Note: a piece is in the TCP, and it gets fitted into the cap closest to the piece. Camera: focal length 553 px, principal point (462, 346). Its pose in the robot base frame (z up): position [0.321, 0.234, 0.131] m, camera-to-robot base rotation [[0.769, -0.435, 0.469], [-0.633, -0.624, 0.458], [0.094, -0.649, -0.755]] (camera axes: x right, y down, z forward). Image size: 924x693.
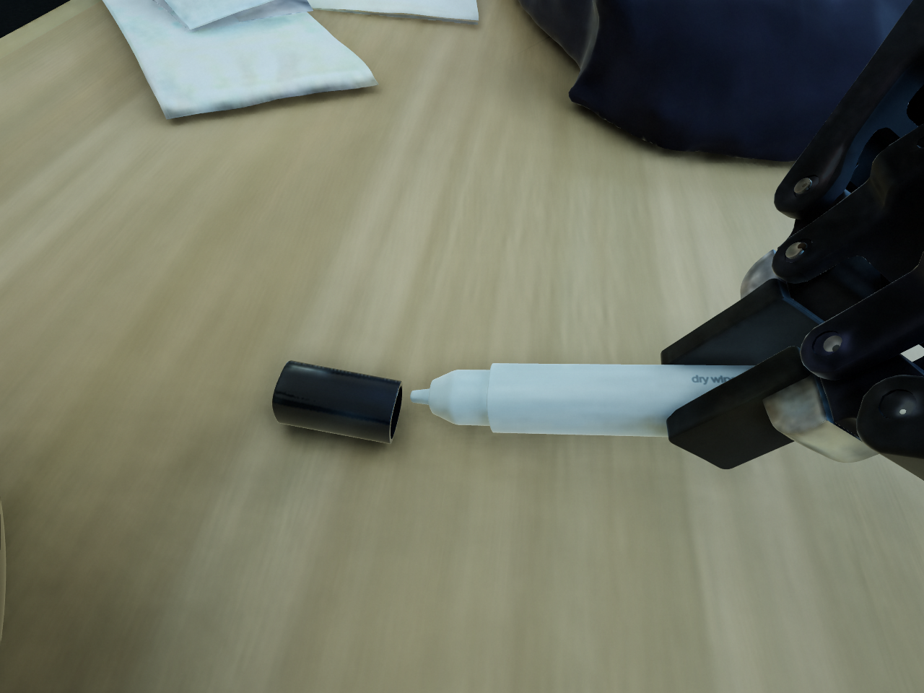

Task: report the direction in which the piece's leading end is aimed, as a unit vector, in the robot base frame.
[-0.64, 0.72, -0.27]
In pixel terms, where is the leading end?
(410, 396)
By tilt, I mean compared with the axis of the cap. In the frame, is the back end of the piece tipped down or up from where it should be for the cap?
up
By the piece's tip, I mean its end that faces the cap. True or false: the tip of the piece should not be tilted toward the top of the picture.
False
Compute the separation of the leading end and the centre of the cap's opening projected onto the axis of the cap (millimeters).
3.5 mm
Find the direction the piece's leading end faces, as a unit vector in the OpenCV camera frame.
[-0.97, 0.00, 0.23]
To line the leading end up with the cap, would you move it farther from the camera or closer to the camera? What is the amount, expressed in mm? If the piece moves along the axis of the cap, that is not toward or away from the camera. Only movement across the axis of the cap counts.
Hard to tell from this view: probably between 4.0 mm closer and 7.0 mm farther. I'd look again from closer, or from another side.
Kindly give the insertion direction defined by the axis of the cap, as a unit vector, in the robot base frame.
[-0.66, 0.75, 0.01]
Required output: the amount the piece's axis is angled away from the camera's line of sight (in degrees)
72 deg
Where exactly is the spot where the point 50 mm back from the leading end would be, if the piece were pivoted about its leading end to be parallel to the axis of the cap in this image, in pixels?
(575, 427)
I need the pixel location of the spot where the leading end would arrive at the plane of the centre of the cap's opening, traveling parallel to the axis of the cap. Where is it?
(398, 394)
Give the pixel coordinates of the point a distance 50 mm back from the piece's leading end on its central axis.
(580, 399)
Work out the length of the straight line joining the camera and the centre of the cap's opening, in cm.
17.1 cm
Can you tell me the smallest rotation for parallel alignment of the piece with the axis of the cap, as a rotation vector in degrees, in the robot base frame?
[12, 10, 0]
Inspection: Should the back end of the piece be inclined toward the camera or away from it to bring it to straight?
The back end should be inclined 13° away from the camera.
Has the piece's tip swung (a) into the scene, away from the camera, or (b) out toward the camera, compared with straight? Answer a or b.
a
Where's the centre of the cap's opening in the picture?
(396, 412)
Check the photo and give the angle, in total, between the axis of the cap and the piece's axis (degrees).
16 deg
